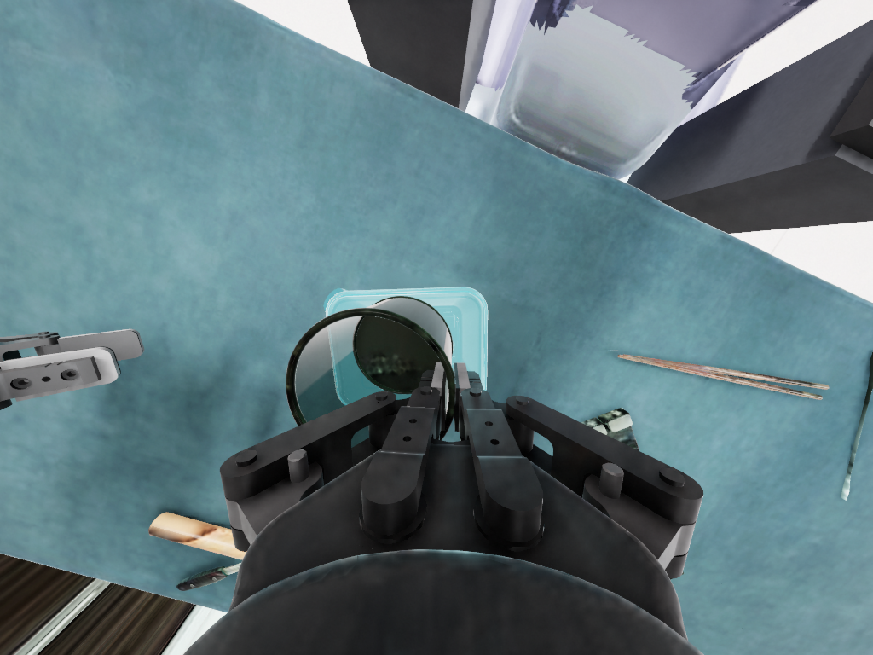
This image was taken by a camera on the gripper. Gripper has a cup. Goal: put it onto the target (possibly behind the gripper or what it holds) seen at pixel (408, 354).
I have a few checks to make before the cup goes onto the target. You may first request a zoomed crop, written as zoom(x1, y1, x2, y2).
zoom(290, 220, 520, 450)
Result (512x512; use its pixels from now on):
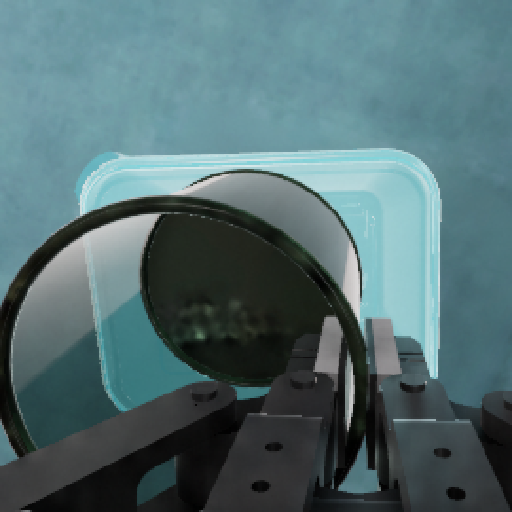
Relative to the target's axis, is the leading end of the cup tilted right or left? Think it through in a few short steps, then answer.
Leading end at (251, 280)
50 mm back along its center line: (220, 325)
If it were straight, that would be at (230, 332)
The difference has a component of 11.8 px left
At about 3.34 px/mm, that's 11.8 / 3.34 = 3.5 mm
Its rear end leans asin(3.5 / 50) = 4° that way, so its leading end points right
Answer: right
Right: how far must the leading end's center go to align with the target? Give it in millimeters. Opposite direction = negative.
7.3
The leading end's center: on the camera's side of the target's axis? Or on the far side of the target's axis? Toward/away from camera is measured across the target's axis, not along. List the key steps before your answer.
Leading end at (251, 280), target at (264, 298)
Gap along the axis ≈ 12.3 mm
Pushed straight on, it lands at (255, 270)
Its miss has a component of 23.0 px towards the camera
Scale that way ≈ 2.34 px/mm
Offset = 23.0 / 2.34 = 9.8 mm
Answer: camera's side
